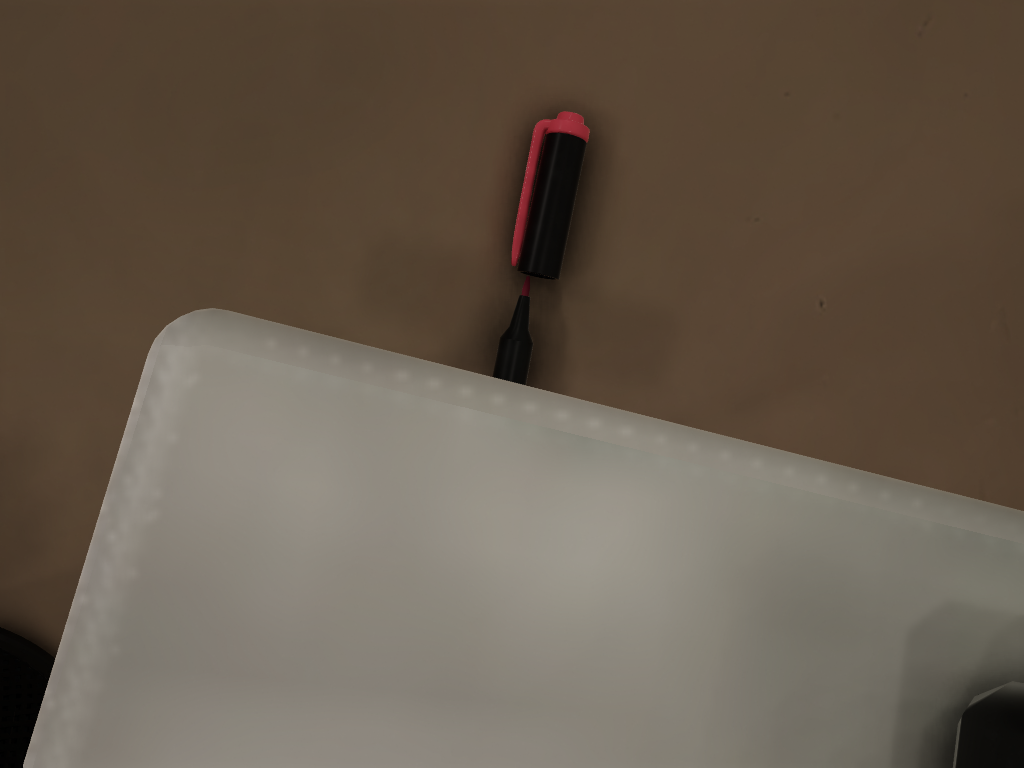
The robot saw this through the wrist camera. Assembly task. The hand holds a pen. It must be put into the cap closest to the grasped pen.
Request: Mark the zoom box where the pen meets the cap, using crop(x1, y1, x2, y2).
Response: crop(460, 220, 610, 370)
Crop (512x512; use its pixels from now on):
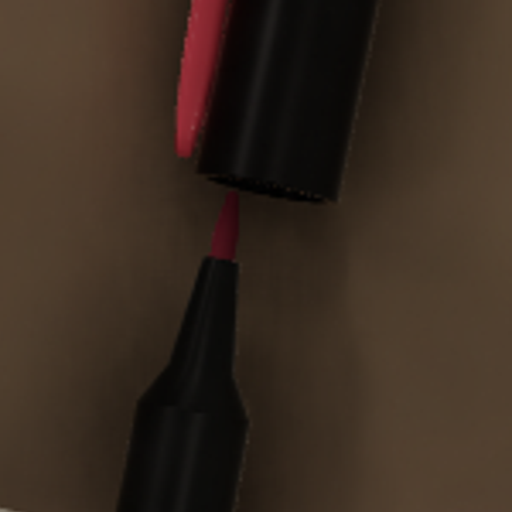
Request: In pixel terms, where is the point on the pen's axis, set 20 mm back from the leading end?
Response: (182, 469)
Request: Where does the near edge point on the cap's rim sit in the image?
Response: (267, 185)
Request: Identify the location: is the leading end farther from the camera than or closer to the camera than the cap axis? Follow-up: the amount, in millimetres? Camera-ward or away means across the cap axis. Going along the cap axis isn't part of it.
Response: Unclear from this view: probably between 9.0 mm closer and 3.0 mm farther. I'd look again from closer, or from another side.
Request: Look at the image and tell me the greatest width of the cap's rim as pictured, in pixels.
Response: 123 px
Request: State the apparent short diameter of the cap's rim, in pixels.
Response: 10 px
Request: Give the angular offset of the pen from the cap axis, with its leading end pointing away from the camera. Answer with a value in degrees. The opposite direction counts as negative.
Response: 0
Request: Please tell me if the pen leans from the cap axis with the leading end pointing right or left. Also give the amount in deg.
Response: left, 1°
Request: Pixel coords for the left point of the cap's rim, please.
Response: (206, 177)
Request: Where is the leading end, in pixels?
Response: (234, 190)
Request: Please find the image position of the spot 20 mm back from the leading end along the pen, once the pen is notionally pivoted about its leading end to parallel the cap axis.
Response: (176, 468)
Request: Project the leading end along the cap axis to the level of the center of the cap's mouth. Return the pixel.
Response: (235, 181)
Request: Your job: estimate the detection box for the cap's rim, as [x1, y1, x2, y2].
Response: [206, 176, 326, 203]
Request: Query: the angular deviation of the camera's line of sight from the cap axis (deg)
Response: 85°
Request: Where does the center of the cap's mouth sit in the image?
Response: (266, 190)
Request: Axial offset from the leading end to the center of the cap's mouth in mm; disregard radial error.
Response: 0.6 mm
